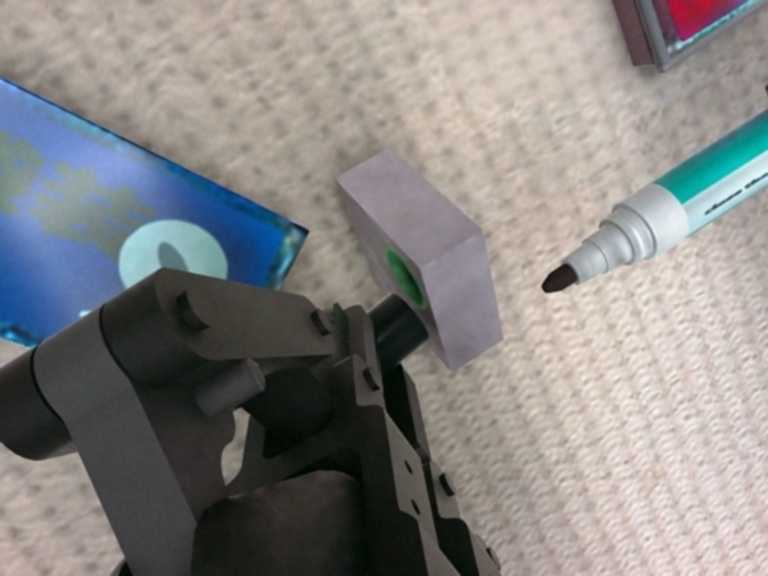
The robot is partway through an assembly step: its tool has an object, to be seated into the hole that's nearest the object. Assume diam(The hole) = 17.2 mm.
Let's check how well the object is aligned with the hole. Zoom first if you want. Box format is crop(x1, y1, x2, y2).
crop(300, 190, 520, 410)
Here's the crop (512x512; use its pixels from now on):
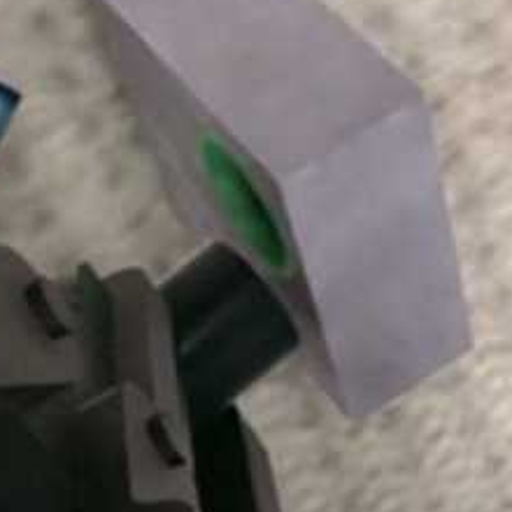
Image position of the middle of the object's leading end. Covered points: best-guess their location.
(257, 292)
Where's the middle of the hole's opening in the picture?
(244, 205)
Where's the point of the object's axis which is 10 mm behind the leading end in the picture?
(189, 347)
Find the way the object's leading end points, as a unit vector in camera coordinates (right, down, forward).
[0.77, -0.61, 0.18]
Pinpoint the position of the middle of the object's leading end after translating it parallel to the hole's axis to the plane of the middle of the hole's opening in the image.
(284, 275)
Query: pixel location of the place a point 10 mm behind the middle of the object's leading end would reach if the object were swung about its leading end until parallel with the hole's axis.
(183, 338)
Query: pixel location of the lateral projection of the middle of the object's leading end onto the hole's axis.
(217, 221)
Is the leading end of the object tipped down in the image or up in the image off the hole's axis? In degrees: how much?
7 deg up
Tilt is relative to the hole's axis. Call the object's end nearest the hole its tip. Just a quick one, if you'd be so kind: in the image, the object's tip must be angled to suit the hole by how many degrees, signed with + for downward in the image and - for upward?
+7°
